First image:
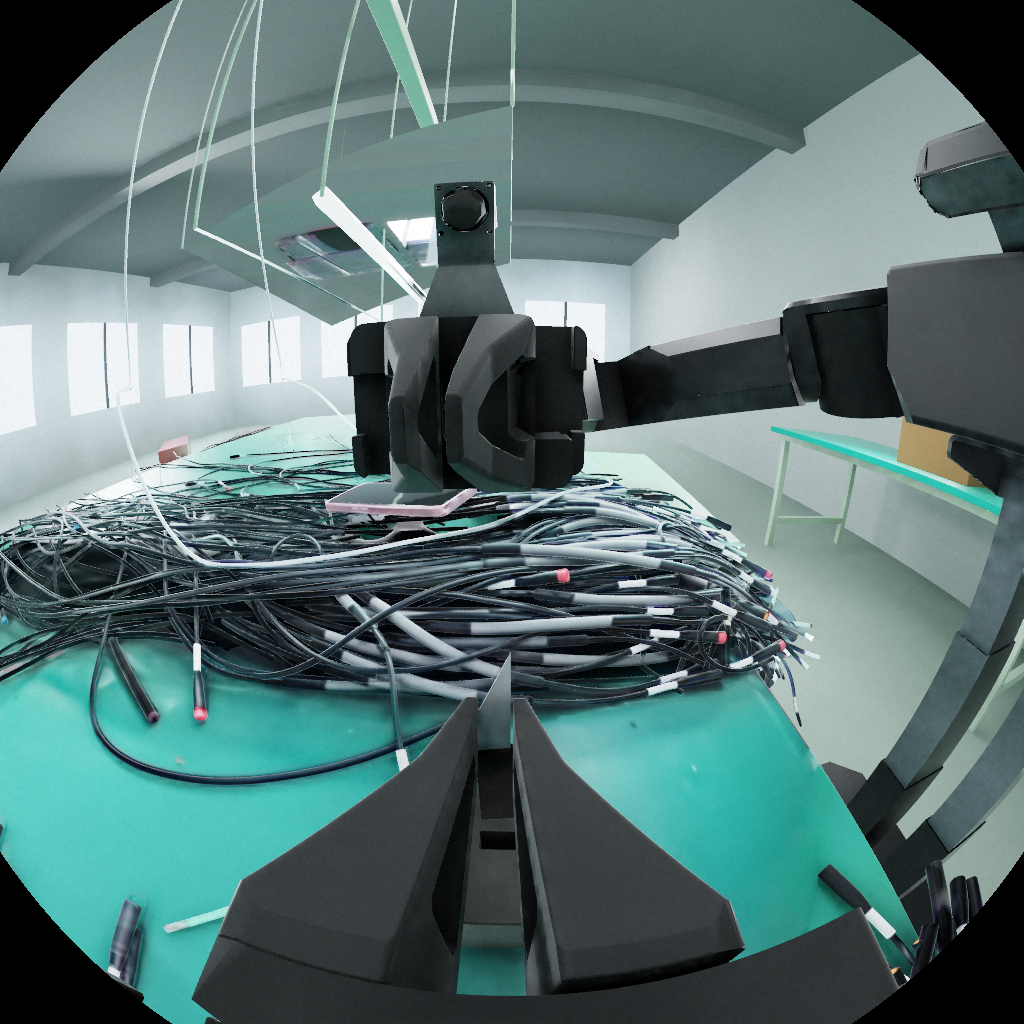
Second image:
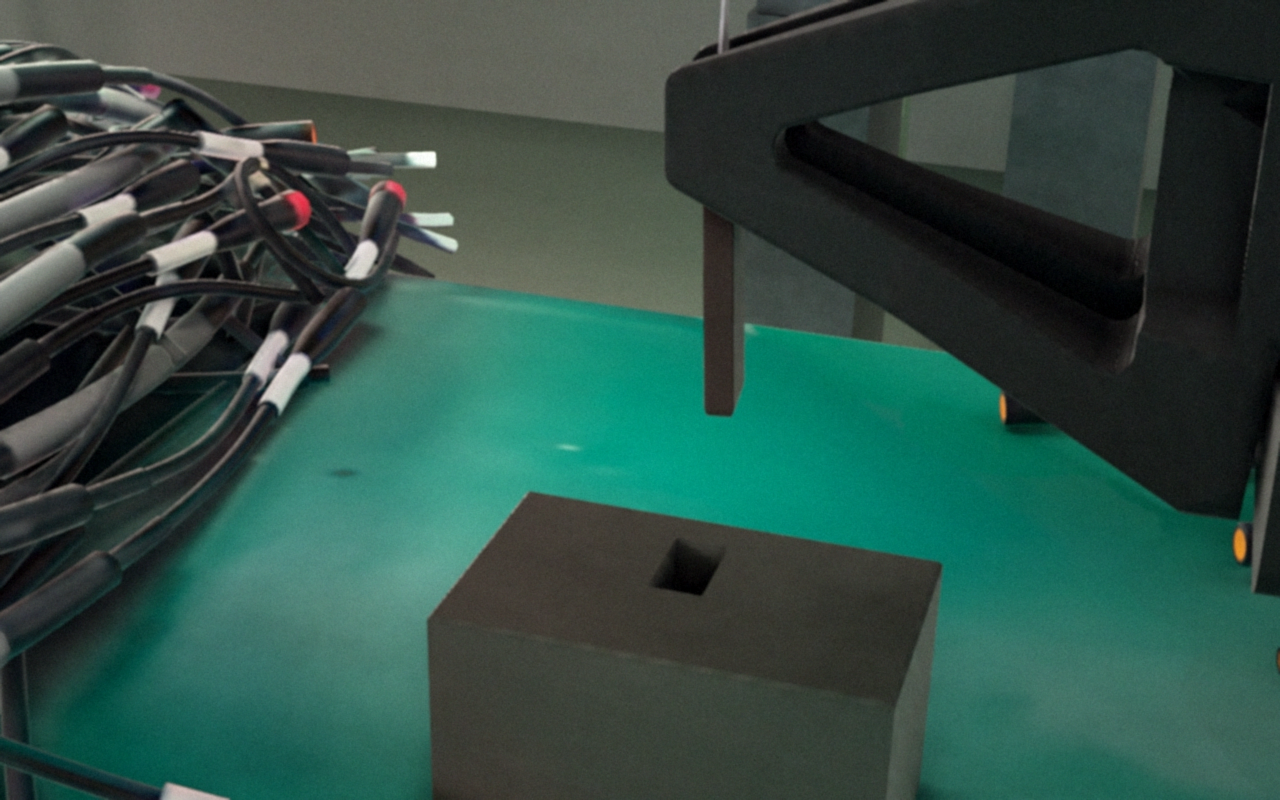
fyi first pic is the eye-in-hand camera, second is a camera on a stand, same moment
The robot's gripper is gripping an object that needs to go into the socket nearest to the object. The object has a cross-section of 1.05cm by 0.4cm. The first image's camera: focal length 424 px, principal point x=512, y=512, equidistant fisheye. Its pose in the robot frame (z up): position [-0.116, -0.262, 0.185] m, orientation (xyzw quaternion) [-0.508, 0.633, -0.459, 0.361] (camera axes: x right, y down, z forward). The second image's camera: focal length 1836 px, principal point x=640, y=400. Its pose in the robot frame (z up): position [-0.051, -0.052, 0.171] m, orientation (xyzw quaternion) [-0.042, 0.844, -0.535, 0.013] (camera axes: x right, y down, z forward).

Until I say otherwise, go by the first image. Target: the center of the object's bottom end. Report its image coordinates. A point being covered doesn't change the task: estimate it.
x=498, y=815
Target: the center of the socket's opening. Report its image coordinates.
x=499, y=840
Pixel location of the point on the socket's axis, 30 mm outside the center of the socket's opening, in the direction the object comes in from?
x=498, y=798
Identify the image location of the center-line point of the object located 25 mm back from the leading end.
x=496, y=767
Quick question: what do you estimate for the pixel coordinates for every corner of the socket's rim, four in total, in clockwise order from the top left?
x=479, y=830, x=520, y=831, x=520, y=849, x=478, y=849
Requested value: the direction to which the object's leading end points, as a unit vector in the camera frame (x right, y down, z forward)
[0.00, 0.96, 0.28]
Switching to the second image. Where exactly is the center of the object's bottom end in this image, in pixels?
x=724, y=404
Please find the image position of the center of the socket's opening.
x=689, y=566
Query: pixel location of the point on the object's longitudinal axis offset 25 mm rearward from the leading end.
x=724, y=229
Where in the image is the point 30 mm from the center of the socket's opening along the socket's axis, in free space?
x=696, y=373
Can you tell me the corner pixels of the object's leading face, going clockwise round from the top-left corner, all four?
x=716, y=387, x=744, y=389, x=733, y=422, x=703, y=420
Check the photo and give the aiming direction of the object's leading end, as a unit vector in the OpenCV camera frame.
[0.02, 0.91, 0.42]
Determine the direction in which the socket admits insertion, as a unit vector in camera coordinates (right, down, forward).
[-0.02, 0.90, 0.43]
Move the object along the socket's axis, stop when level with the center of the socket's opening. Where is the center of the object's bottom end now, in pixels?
x=716, y=571
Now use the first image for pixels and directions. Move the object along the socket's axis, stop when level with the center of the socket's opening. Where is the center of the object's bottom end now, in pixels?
x=499, y=849
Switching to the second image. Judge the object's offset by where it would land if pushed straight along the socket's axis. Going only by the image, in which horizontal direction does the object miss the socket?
Rightward
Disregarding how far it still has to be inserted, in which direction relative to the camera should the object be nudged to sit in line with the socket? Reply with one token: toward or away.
away
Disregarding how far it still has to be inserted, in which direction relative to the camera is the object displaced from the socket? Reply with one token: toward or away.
toward
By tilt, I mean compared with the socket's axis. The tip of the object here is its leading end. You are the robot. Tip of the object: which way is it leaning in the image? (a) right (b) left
a
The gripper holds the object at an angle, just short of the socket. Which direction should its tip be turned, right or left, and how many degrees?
Left, 3 degrees
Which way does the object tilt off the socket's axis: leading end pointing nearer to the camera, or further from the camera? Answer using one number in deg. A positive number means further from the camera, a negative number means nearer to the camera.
0
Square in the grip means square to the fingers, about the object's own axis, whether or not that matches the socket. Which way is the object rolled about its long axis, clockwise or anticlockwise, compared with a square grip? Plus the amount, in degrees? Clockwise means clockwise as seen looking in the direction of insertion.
6° anticlockwise
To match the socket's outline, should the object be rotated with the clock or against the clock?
with
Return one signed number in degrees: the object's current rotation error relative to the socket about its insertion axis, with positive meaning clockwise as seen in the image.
-6
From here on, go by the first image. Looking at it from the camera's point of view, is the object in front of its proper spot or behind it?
front
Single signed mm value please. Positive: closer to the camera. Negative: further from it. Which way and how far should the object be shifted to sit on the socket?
-4.1
